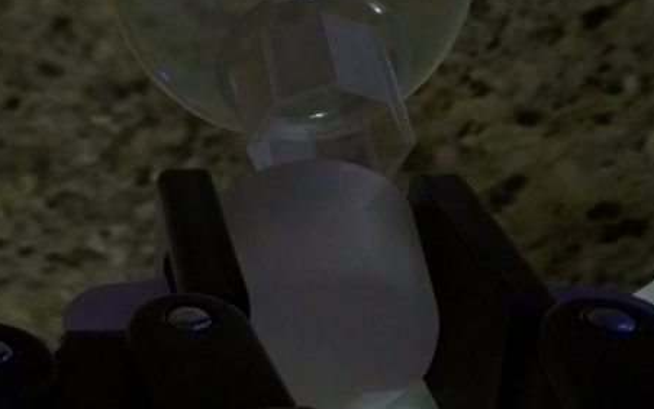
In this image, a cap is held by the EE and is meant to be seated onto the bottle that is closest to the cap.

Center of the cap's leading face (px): (304, 239)
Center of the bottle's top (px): (331, 146)
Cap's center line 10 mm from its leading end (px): (315, 297)
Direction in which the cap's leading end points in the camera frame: [0.04, -0.62, 0.78]
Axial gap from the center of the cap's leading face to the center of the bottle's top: 15.0 mm
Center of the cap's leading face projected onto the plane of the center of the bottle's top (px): (288, 162)
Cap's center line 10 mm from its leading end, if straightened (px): (316, 297)

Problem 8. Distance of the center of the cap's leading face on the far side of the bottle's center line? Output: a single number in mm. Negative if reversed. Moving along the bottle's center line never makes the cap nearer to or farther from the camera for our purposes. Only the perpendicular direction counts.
+1.3

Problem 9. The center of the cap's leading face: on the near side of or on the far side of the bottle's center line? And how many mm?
1.3 mm to the far side

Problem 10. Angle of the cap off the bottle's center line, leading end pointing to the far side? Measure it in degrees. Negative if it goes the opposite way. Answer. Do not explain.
+1

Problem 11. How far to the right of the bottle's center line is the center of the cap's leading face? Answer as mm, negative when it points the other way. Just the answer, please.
-6.0
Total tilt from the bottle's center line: 1°
